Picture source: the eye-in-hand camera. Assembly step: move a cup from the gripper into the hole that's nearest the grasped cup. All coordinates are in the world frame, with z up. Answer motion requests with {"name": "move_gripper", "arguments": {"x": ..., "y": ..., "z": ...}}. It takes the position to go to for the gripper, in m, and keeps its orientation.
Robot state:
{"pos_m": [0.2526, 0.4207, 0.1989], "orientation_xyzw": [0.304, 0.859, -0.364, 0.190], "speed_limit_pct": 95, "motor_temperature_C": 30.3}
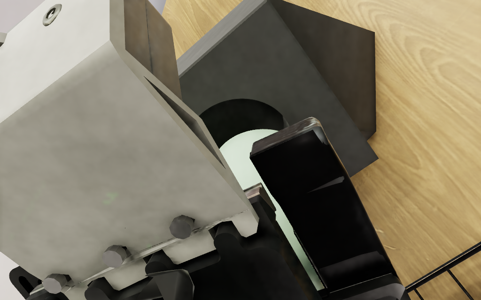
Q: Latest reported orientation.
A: [0.304, 0.859, -0.364, 0.190]
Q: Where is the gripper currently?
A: [0.2526, 0.4207, 0.1989]
